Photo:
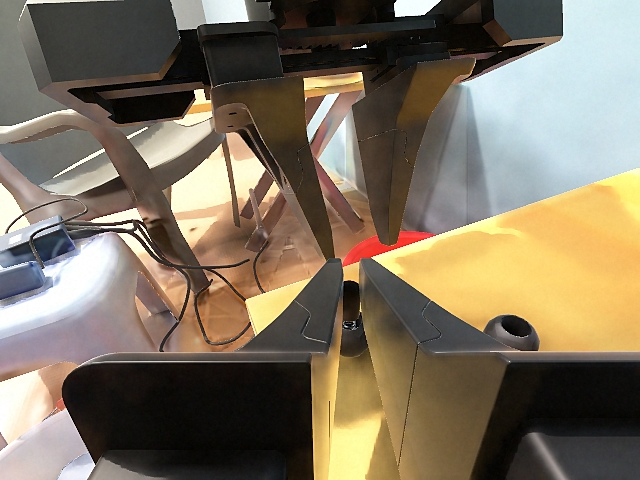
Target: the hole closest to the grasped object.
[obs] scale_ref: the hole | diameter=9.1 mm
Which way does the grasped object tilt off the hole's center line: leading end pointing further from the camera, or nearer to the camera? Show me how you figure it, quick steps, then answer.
If it were straight, the grasped object would be seen about 42° from end-on
It's seen about 51° from end-on
Its upper end leans 51 - 42 = 9° further from the camera, so its leading end points nearer to the camera
=> Nearer
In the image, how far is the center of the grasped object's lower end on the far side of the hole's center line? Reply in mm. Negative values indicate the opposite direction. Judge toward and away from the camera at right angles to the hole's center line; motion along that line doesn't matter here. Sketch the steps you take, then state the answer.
Leading end at (348,315), hole at (349,319)
Gap along the axis ≈ 4.5 mm
Pushed straight in, it lands at (348,323)
Its miss has a component of 4.2 px nearer to the camera
Scale that way ≈ 2.11 px/mm
Offset = 4.2 / 2.11 = 2.0 mm
=> -2.0
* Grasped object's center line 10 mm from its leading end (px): (349,292)
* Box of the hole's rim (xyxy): [337, 310, 361, 329]
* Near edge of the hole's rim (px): (349,329)
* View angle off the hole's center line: 41 deg
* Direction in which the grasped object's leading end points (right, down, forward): [0.01, 0.90, 0.44]
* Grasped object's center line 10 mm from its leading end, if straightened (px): (348,295)
